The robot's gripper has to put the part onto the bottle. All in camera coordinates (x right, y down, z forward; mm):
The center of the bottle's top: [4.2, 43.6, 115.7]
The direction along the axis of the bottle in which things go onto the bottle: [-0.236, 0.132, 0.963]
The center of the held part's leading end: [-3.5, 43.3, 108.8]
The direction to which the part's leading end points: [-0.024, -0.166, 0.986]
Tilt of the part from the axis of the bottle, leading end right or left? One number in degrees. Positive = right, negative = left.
+11.6

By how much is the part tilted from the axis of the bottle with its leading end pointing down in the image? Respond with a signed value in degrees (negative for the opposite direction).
-17.4

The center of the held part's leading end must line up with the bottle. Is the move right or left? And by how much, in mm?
9.1 mm right
